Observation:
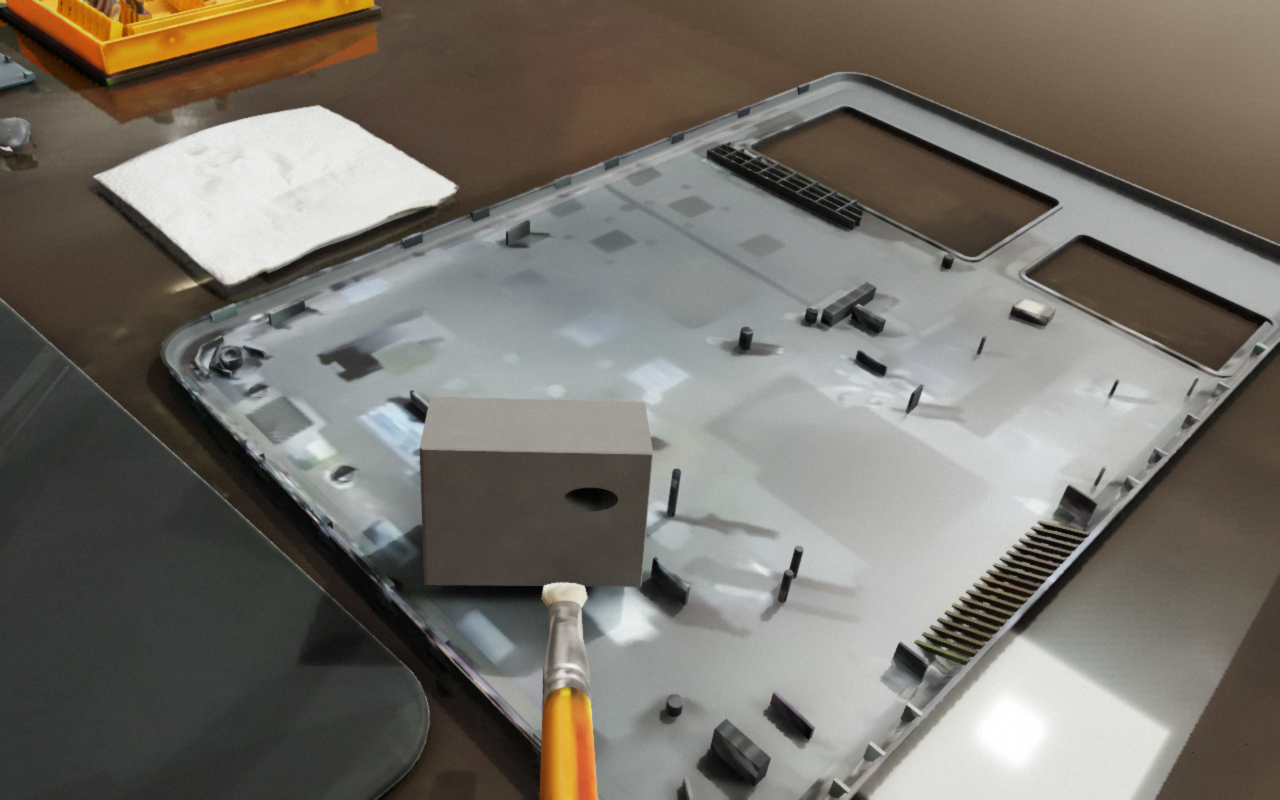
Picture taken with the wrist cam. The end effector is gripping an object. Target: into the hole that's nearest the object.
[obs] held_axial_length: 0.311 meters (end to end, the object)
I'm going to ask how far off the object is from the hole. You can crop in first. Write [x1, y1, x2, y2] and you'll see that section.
[410, 390, 730, 710]
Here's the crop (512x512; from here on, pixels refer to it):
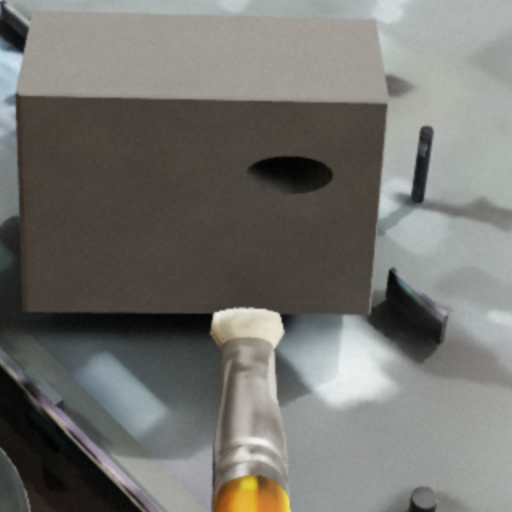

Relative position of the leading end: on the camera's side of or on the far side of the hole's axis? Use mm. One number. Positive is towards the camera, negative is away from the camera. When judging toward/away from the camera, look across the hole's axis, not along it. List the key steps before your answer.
Leading end at [246, 310], hole at [289, 175]
Gap along the axis ≈ 25.5 mm
Pushed straight in, it lands at [245, 203]
Its miss has a component of 26.5 px away from the camera
Scale that way ≈ 5.55 px/mm
Offset = 26.5 / 5.55 = 4.8 mm
Answer: -4.8

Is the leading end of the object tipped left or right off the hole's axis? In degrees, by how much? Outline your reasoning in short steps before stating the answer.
Leading end at [246, 310]
30 mm back along its center line: [249, 435]
If it were straight, that would be at [249, 465]
The difference has a component of 1.3 px right
At about 8.31 px/mm, that's 1.3 / 8.31 = 0.2 mm
Its rear end leans asin(0.2 / 30) = 0° that way
Answer: 0 degrees

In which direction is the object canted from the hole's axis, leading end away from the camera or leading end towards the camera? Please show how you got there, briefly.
Leading end at [246, 310]
30 mm back along its center line: [249, 435]
If it were straight, that would be at [249, 465]
The difference has a component of 27.8 px towards the camera
At about 6.27 px/mm, that's 27.8 / 6.27 = 4.4 mm
Its rear end leans asin(4.4 / 30) = 8° that way, so its leading end points away from the camera
Answer: away

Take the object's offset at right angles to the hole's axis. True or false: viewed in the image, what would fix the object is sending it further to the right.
True

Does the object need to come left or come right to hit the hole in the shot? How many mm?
Right, 6.8 mm

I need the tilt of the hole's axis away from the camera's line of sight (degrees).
34

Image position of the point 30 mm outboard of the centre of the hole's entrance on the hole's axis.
[296, 300]

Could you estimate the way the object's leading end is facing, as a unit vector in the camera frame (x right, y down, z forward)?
[-0.08, -0.34, 0.94]

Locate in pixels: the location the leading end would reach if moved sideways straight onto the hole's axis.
[295, 279]

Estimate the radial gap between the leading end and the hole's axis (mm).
8.3
